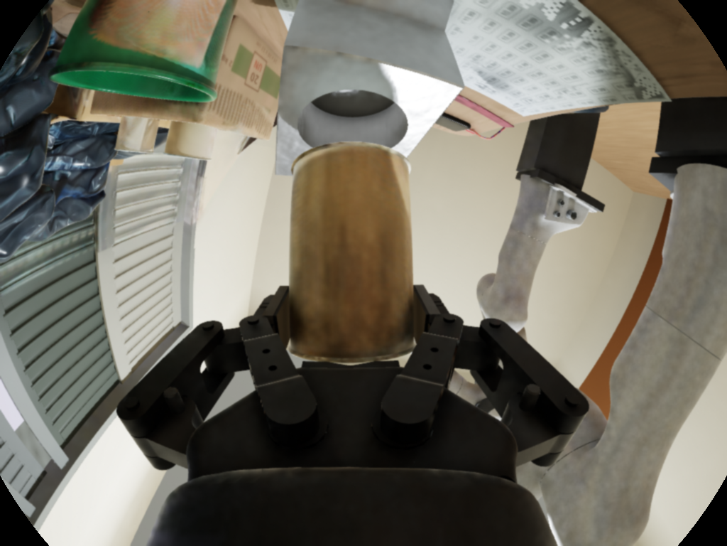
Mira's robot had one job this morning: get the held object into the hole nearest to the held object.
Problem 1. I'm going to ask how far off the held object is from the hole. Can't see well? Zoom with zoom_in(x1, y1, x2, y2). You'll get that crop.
zoom_in(210, 0, 630, 420)
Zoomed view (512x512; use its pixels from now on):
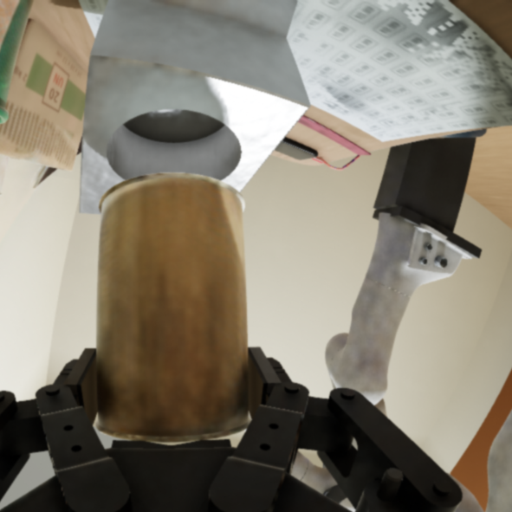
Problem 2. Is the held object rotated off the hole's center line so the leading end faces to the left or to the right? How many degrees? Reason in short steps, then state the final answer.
Leading end at (171, 206)
50 mm back along its center line: (173, 313)
If it were straight, that would be at (171, 311)
The difference has a component of 1.6 px to the right
At about 2.38 px/mm, that's 1.6 / 2.38 = 0.7 mm
Its tail end leans asin(0.7 / 50) = 1° that way, so its leading end points to the left
Answer: 1° left
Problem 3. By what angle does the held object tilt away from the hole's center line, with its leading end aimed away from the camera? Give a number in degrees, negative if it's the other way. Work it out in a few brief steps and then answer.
If it were straight, the held object would be seen about 58° from end-on
It's seen about 66° from end-on
Its tail end leans 66 - 58 = 8° further from the camera, so its leading end points nearer to the camera
Answer: -8
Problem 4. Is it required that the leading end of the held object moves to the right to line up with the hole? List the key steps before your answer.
Leading end at (171, 206), hole at (174, 156)
Gap along the axis ≈ 30.3 mm
Pushed straight in, it lands at (172, 156)
Its miss has a component of 1.7 px to the left
Scale that way ≈ 2.01 px/mm
Offset = 1.7 / 2.01 = 0.8 mm
Answer: Yes
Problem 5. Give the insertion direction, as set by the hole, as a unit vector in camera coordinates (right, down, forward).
[-0.01, -0.98, 0.19]
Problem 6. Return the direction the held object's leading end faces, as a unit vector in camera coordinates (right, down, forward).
[-0.02, -1.00, 0.06]
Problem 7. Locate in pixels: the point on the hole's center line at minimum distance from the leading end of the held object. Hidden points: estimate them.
(173, 206)
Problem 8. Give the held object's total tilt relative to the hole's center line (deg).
8
